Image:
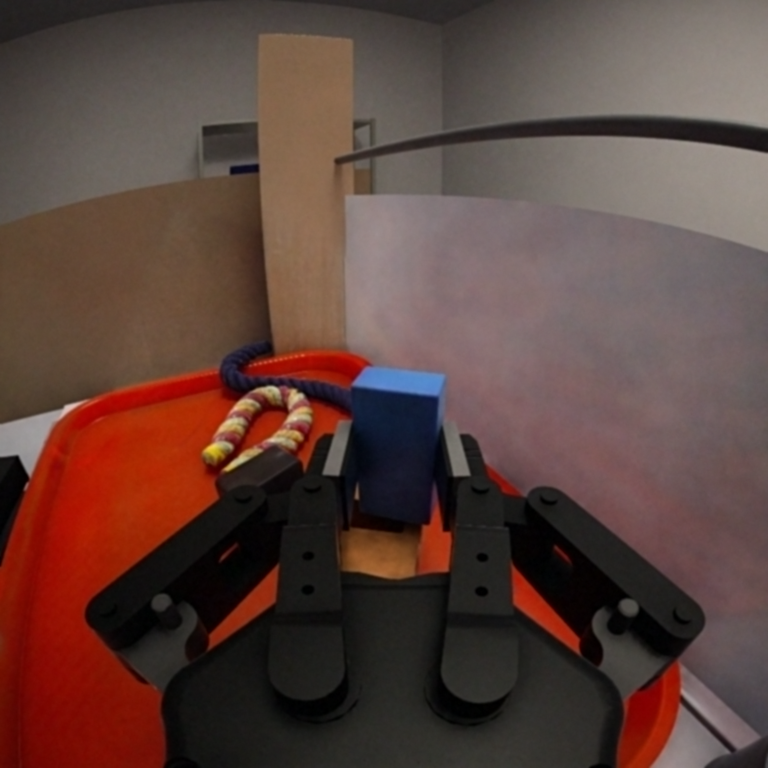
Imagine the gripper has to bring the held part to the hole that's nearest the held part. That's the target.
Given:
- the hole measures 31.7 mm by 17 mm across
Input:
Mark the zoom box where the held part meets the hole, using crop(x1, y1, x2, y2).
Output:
crop(300, 330, 540, 570)
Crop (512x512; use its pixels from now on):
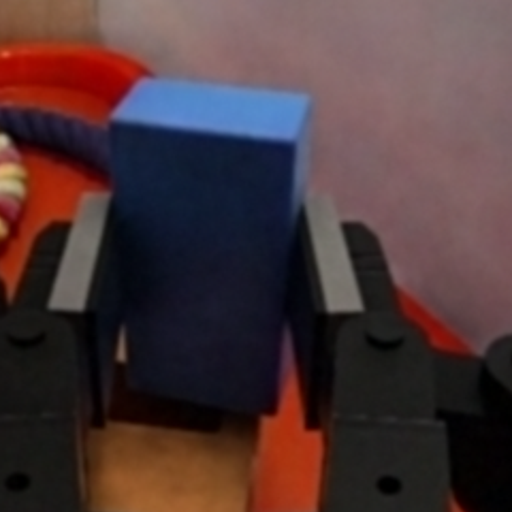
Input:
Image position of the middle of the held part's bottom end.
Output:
[211, 378]
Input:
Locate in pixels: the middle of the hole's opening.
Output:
[147, 394]
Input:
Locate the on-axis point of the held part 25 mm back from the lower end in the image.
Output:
[210, 281]
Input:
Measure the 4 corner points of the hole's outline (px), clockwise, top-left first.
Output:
[81, 356], [231, 373], [220, 434], [60, 413]
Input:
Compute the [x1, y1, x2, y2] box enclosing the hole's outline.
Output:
[60, 356, 231, 434]
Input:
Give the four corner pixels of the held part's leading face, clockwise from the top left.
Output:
[151, 340], [293, 365], [277, 420], [126, 390]
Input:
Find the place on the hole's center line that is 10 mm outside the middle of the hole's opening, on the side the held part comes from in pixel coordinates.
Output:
[146, 358]
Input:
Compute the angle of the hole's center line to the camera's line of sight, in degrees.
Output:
44.1
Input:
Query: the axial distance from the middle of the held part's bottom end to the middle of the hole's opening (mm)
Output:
4.9
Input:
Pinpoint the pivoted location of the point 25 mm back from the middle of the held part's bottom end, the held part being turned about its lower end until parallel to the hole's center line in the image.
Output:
[214, 279]
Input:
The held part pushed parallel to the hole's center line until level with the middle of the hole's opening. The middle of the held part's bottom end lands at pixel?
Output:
[210, 396]
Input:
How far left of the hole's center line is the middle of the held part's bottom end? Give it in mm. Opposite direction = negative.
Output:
-12.6
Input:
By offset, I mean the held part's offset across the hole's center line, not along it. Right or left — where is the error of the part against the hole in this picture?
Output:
Right
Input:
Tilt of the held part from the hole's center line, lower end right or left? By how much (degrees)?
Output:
1.4° right
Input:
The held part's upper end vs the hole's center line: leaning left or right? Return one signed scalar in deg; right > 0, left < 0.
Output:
-1.4
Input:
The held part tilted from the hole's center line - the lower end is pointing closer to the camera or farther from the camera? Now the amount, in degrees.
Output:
1.1° farther
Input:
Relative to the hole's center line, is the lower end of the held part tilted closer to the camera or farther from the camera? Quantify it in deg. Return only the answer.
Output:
1.1° farther
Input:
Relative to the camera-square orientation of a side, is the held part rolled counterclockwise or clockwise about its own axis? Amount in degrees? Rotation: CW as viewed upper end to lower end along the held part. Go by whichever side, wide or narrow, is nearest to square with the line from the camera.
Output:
15.7° clockwise
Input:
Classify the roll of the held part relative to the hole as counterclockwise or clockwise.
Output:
Clockwise
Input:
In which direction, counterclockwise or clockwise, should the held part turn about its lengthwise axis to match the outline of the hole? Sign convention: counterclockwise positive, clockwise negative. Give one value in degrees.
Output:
7.9
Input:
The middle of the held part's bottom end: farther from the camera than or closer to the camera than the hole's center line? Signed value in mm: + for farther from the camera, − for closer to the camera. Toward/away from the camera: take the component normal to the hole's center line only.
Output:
-0.6
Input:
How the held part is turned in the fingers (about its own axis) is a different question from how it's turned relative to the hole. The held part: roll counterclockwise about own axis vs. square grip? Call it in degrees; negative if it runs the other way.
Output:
-15.3
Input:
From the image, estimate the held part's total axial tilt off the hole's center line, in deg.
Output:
1.8
